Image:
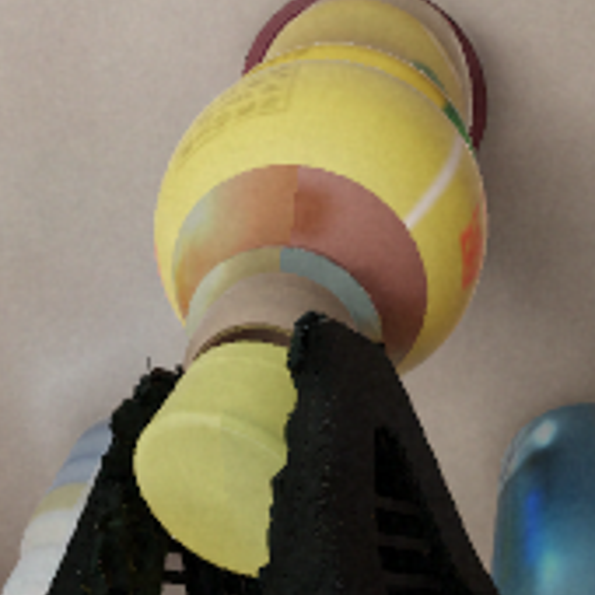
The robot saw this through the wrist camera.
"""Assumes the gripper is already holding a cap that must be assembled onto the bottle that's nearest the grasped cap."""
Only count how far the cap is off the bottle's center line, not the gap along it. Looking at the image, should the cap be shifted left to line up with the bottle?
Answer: Yes
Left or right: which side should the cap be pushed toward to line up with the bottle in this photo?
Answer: left
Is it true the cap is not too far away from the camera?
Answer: No
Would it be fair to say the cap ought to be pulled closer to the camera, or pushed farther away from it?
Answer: pulled
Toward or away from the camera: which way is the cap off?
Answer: Away from the camera
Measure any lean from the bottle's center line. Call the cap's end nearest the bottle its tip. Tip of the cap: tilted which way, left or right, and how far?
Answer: 11° to the right
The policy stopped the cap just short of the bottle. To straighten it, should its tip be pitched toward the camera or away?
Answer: Its tip should be pitched away from the camera.
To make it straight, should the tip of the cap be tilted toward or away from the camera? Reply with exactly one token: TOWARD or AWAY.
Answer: AWAY
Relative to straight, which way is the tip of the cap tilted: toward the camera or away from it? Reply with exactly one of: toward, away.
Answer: toward
